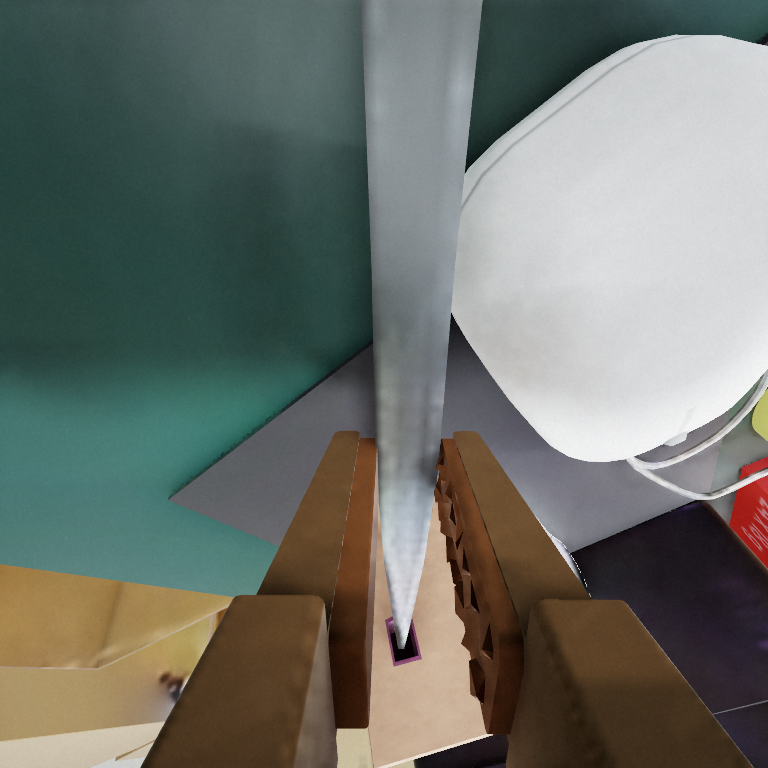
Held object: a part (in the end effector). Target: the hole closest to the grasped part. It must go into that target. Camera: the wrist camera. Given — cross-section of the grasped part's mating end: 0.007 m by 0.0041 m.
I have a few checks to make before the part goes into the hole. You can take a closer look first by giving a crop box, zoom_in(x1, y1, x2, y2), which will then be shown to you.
zoom_in(340, 580, 450, 690)
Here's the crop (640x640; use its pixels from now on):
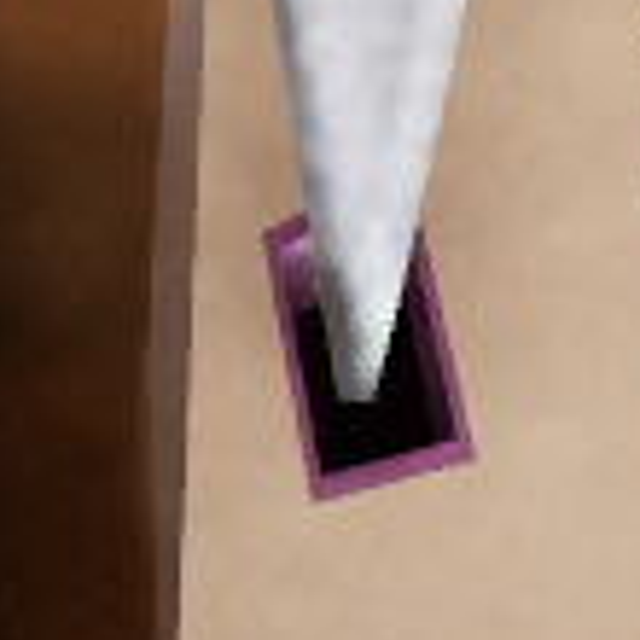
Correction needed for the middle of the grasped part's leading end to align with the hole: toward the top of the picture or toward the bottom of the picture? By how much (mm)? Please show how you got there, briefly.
Leading end at (353, 314), hole at (364, 337)
Gap along the axis ≈ 1.8 mm
Pushed straight in, it lands at (354, 323)
Its miss has a component of 14.2 px toward the top of the picture
Scale that way ≈ 25.19 px/mm
Offset = 14.2 / 25.19 = 0.6 mm
Final answer: Down, 0.6 mm
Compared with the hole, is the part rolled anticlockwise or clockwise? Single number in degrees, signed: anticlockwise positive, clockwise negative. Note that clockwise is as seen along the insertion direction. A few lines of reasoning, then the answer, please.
Across its leading end, its midline runs from (334, 314) to (373, 314)
Matched to the hole, that would run from (335, 319) to (372, 310)
So it's rolled about 13° clockwise
Final answer: -13
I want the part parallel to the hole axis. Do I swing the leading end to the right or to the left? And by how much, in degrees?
Right, 1 degree
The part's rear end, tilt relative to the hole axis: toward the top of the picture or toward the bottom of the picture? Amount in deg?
Up, 11 degrees
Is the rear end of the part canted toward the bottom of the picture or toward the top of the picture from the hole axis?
Up
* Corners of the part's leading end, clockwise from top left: (333, 232), (371, 233), (375, 401), (335, 400)
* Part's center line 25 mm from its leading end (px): (362, 34)
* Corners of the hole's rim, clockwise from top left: (276, 241), (404, 207), (457, 439), (320, 476)
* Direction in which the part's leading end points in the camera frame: [0.01, 0.83, 0.56]
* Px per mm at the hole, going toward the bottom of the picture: 25.3
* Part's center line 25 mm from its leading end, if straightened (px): (351, 161)
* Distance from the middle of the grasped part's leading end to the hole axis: 0.7 mm
